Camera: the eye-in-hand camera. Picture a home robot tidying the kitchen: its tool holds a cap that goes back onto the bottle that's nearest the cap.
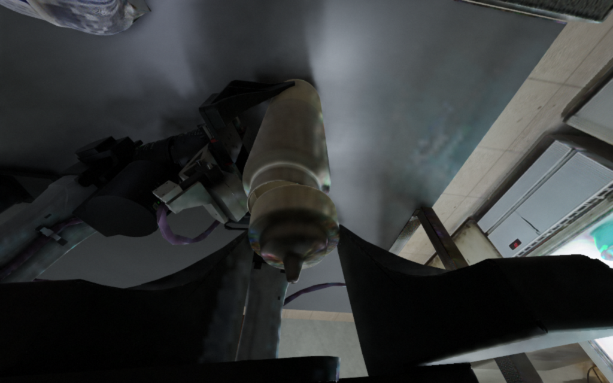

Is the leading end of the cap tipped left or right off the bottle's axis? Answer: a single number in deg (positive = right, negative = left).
-3
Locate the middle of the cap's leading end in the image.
(294, 216)
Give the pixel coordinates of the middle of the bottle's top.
(284, 208)
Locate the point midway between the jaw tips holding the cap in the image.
(294, 224)
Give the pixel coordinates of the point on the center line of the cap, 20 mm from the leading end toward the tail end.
(294, 239)
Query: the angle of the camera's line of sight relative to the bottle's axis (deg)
46
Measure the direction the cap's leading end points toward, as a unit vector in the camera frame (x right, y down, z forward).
[-0.05, -0.66, 0.75]
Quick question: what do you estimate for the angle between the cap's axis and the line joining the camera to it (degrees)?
48
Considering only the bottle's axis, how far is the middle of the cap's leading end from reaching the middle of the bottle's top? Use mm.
5 mm
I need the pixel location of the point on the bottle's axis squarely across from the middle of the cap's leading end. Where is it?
(283, 213)
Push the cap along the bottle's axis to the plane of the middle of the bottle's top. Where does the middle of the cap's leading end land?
(294, 211)
